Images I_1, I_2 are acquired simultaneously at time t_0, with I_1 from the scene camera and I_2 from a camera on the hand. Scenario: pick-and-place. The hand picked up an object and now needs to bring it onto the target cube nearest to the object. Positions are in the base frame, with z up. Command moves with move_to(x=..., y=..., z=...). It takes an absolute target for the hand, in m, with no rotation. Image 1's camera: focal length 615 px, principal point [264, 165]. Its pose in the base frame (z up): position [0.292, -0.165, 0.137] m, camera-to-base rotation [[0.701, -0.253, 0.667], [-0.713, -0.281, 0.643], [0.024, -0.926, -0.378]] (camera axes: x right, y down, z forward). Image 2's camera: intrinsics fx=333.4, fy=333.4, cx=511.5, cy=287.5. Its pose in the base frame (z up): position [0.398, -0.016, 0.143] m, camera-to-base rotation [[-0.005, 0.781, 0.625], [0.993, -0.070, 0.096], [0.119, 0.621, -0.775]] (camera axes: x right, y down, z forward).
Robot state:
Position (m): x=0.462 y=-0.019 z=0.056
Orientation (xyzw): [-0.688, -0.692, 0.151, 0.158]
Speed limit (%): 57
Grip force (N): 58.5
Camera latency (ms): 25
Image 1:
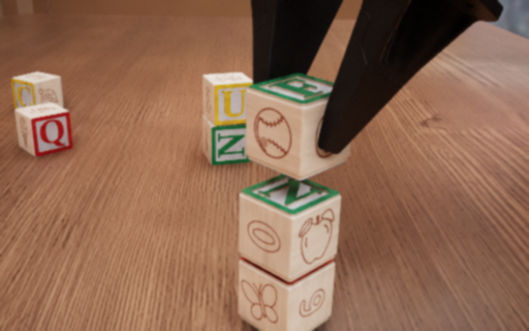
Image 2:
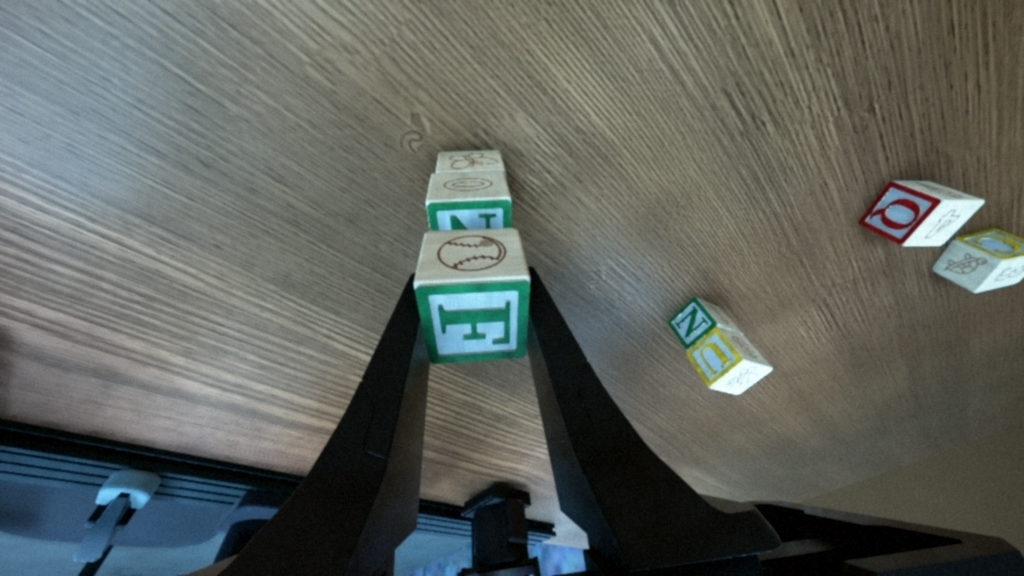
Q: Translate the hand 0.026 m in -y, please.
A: move_to(x=0.462, y=-0.045, z=0.056)

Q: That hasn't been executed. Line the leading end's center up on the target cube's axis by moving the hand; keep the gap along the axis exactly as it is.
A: move_to(x=0.458, y=-0.019, z=0.056)
